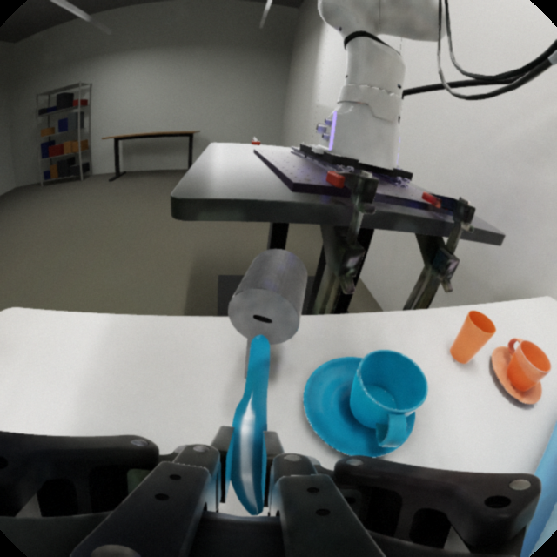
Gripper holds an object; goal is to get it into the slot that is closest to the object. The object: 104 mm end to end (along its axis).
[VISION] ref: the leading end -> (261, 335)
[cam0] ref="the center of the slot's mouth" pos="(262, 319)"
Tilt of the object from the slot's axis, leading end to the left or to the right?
Left
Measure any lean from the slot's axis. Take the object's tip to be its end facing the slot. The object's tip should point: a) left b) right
b
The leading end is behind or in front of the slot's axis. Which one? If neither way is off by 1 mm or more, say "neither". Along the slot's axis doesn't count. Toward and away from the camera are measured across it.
Behind
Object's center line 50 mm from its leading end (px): (254, 406)
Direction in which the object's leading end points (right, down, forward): [0.02, -0.54, 0.84]
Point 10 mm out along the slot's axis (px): (258, 329)
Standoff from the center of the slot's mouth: 11.2 mm
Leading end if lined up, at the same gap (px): (258, 330)
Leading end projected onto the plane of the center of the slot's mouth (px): (265, 324)
